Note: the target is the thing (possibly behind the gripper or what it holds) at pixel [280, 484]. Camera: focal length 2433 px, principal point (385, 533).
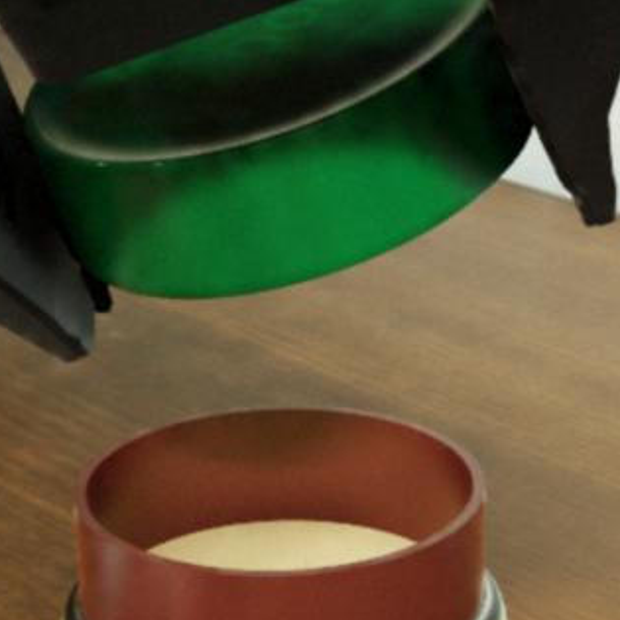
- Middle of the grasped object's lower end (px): (303, 167)
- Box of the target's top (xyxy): [74, 404, 485, 576]
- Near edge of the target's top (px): (281, 577)
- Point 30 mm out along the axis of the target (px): (274, 286)
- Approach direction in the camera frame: [0.01, 0.90, 0.43]
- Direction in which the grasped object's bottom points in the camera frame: [0.28, 0.79, 0.55]
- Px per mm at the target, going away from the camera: 2.9
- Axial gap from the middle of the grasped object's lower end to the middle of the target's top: 45.2 mm
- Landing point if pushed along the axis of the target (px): (310, 467)
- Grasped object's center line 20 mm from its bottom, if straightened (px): (299, 23)
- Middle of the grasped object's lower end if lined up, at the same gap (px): (271, 180)
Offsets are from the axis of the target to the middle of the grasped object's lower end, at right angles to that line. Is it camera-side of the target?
No.
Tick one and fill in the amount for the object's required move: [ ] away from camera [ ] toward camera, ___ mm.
Toward camera, 5.5 mm
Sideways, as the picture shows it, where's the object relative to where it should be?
Too far right
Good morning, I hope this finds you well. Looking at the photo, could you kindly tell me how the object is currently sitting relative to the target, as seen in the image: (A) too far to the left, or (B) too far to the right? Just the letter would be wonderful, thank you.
B
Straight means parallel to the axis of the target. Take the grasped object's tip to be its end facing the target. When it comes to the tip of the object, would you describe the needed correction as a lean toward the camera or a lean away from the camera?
Toward
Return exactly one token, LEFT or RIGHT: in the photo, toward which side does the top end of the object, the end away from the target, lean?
LEFT
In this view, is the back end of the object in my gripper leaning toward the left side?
Yes
